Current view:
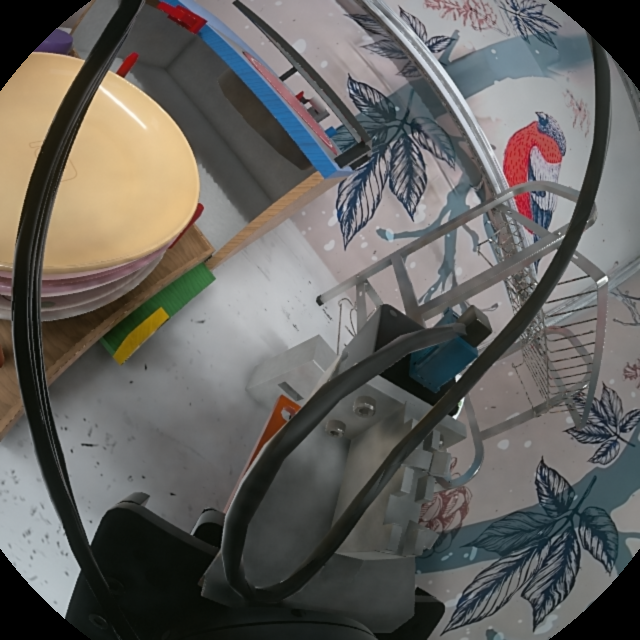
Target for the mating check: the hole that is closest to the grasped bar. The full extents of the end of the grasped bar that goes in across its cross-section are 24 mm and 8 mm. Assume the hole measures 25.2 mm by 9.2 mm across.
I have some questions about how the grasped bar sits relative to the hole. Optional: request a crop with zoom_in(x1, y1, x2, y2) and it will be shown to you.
zoom_in(240, 350, 340, 450)
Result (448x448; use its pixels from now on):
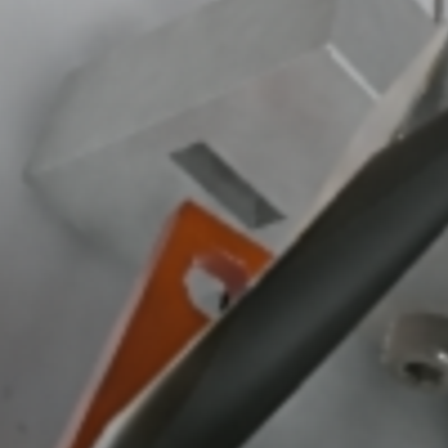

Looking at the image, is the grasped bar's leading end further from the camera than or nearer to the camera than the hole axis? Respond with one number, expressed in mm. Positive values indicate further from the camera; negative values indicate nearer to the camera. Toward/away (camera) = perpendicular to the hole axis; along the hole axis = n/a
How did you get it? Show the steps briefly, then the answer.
Leading end at (231,241), hole at (227,187)
Gap along the axis ≈ 11.6 mm
Pushed straight in, it lands at (243,193)
Its miss has a component of 1.7 px further from the camera
Scale that way ≈ 3.19 px/mm
Offset = 1.7 / 3.19 = 0.5 mm
So: 0.5

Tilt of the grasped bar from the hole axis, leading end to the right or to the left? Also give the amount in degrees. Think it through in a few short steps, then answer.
Leading end at (231,241)
20 mm back along its center line: (196,324)
If it were straight, that would be at (208,329)
The difference has a component of 13.3 px to the left
At about 5.78 px/mm, that's 13.3 / 5.78 = 2.3 mm
Its tail end leans asin(2.3 / 20) = 7° that way, so its leading end points to the right
So: 7° right

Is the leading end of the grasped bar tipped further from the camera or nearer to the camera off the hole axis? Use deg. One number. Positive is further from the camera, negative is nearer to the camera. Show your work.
If it were straight, the grasped bar would be seen about 54° from end-on
It's seen about 53° from end-on
Its tail end leans 54 - 53 = 1° nearer to the camera, so its leading end points further from the camera
So: 1

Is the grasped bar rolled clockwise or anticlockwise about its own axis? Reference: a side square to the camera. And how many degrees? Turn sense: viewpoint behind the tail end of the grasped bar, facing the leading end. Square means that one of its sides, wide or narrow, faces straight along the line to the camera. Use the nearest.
17° clockwise

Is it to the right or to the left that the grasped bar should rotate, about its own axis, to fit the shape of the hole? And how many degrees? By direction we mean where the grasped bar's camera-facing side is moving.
18° right

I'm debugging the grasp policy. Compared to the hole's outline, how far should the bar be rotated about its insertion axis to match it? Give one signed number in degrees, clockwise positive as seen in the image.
18°
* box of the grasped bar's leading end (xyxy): [168, 196, 295, 283]
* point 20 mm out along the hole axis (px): (204,271)
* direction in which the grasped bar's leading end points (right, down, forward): [0.24, -0.51, 0.83]
